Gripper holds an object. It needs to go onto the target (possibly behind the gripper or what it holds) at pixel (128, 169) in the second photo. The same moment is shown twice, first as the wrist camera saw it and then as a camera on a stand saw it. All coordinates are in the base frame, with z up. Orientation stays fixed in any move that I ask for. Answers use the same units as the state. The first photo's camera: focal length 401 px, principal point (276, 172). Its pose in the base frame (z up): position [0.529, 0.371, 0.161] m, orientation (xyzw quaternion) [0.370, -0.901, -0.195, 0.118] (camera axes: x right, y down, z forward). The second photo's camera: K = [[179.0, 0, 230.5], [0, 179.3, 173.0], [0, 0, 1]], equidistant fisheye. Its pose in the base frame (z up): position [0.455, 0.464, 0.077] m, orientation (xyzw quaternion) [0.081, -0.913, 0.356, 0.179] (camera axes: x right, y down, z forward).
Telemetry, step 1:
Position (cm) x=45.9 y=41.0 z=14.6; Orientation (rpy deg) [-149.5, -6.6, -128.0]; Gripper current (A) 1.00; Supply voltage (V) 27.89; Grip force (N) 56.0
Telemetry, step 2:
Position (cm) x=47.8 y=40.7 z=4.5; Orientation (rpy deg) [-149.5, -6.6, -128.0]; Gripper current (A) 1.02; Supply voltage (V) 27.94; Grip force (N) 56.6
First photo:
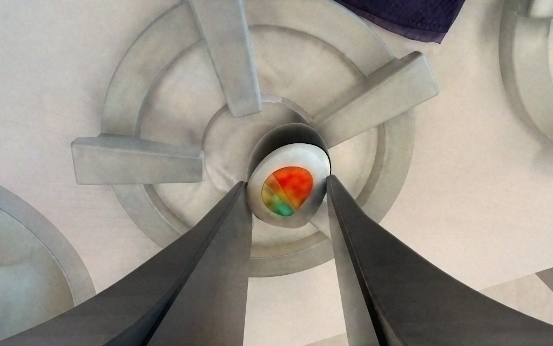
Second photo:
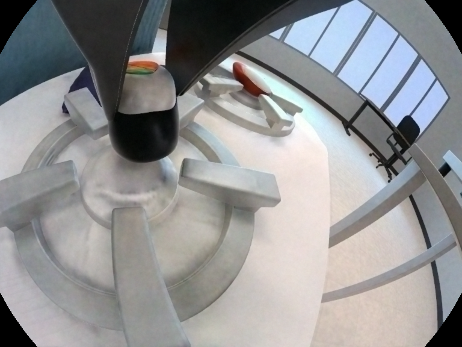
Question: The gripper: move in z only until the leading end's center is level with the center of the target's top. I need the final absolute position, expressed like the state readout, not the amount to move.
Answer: x=47.8 y=40.7 z=3.2
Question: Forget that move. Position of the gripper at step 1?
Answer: x=45.9 y=41.0 z=14.6
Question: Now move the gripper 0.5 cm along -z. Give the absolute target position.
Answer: x=47.8 y=40.7 z=4.0
